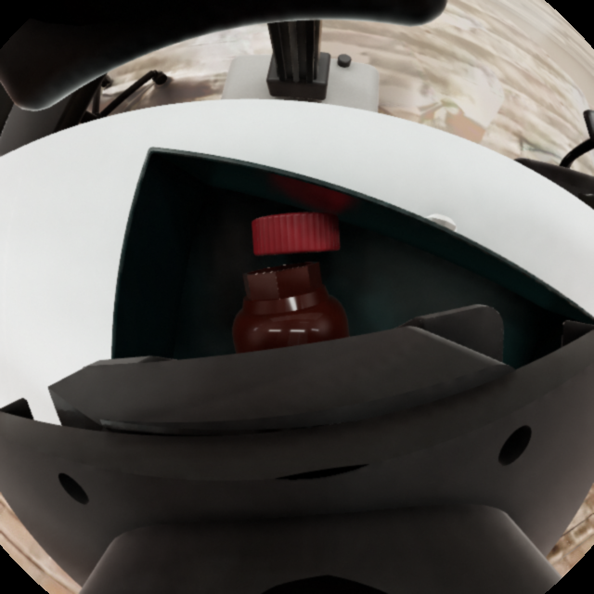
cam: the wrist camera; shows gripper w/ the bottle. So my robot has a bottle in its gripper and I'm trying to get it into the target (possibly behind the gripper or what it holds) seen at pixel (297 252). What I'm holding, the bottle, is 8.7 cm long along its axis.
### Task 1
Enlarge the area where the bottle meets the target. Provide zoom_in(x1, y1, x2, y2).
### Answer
zoom_in(180, 190, 390, 400)
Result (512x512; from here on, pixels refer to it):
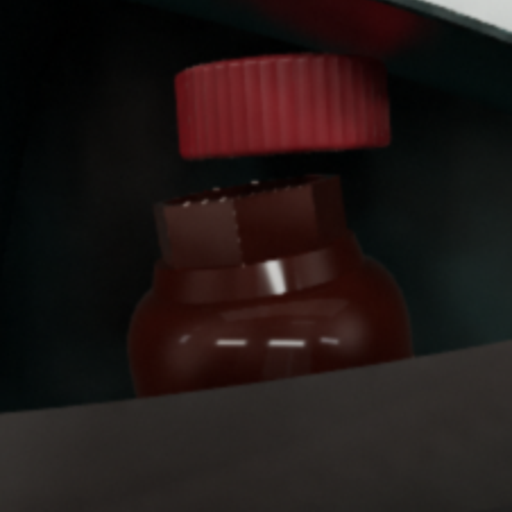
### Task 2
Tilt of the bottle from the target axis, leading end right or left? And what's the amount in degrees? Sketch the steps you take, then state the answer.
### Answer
Leading end at [244, 188]
20 mm back along its center line: [264, 314]
If it were straight, that would be at [253, 315]
The difference has a component of 10.8 px right
At about 6.36 px/mm, that's 10.8 / 6.36 = 1.7 mm
Its rear end leans asin(1.7 / 20) = 5° that way, so its leading end points left
Final answer: left, 5°
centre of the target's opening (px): [285, 152]
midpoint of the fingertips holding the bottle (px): [290, 453]
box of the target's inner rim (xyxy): [193, 146, 377, 158]
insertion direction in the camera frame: [-0.06, -0.98, -0.18]
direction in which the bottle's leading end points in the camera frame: [-0.15, -0.97, -0.18]
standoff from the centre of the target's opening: 5.0 mm
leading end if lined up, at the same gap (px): [287, 182]
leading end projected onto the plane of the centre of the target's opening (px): [241, 155]
